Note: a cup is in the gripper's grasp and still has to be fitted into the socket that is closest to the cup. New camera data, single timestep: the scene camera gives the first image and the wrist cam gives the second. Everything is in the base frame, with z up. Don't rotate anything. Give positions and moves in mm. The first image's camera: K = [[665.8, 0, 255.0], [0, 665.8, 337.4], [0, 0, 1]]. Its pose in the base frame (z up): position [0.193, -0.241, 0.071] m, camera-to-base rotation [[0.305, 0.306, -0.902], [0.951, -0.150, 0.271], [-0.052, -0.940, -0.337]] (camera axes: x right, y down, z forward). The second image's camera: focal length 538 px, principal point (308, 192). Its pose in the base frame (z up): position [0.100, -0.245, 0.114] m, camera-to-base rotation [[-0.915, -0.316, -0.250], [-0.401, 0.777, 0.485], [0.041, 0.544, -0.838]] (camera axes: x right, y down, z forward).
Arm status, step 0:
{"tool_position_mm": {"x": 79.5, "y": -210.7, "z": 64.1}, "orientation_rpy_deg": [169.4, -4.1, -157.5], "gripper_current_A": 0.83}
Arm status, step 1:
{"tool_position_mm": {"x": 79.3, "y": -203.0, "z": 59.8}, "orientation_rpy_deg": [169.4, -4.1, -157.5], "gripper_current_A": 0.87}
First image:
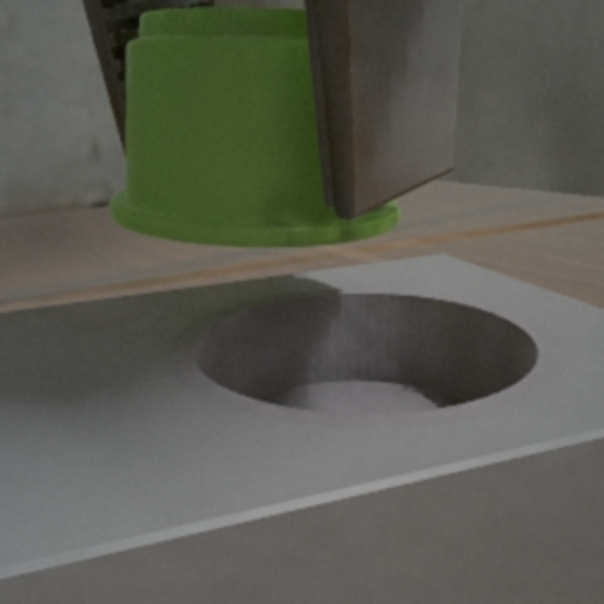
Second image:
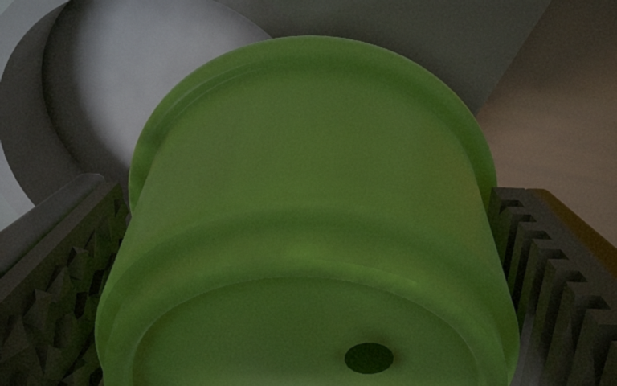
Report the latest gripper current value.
0.87 A
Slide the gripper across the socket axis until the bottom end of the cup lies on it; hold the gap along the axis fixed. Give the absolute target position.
{"x": 101.1, "y": -193.5, "z": 59.8}
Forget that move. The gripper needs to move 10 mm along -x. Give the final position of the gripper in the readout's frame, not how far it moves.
{"x": 69.3, "y": -203.0, "z": 59.8}
